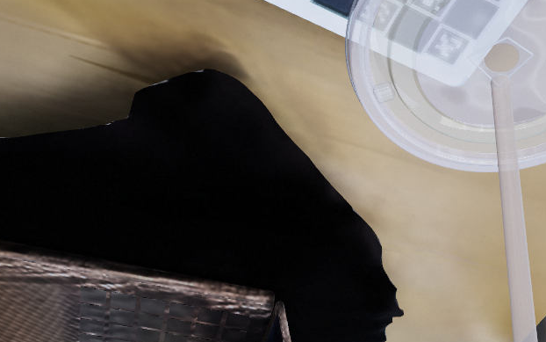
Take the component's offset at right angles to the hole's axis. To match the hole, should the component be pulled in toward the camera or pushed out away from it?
Pushed out

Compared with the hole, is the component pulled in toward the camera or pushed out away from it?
Pulled in

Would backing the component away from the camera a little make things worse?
No
